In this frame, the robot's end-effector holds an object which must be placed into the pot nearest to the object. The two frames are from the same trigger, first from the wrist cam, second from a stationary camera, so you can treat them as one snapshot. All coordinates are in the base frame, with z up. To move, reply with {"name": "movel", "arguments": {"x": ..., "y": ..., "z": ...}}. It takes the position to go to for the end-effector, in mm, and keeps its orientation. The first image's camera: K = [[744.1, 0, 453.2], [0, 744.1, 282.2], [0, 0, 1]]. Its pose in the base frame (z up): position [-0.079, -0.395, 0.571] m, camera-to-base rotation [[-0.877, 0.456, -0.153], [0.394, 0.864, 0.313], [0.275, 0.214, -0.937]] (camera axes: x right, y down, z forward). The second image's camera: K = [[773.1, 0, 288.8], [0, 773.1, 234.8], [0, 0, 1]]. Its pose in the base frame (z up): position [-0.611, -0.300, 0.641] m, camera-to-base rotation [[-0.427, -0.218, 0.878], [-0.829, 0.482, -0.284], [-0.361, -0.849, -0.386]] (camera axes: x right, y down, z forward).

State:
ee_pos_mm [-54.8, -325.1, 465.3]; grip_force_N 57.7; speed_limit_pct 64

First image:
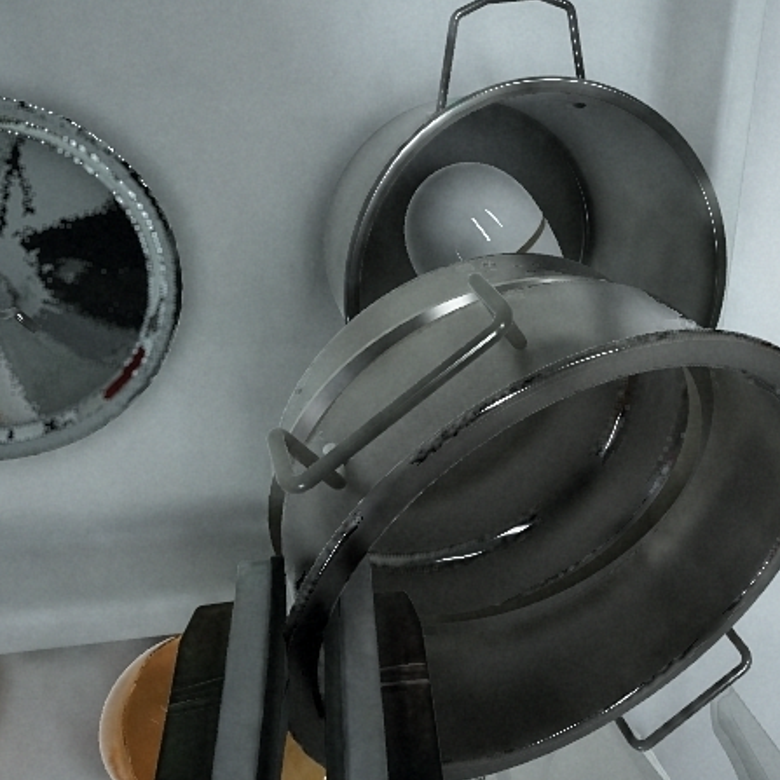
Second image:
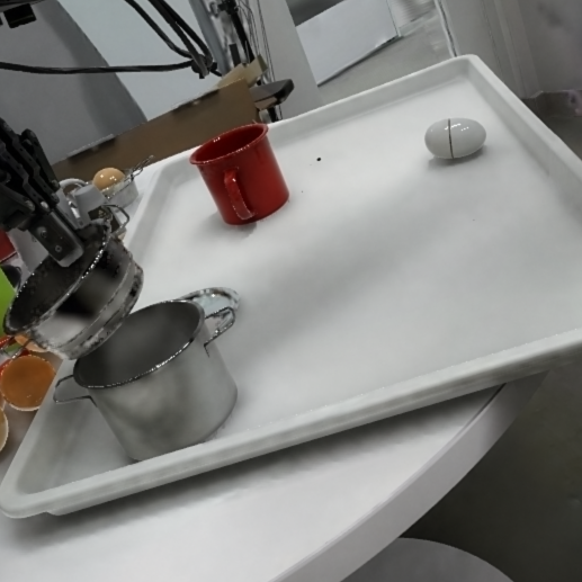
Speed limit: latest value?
64%
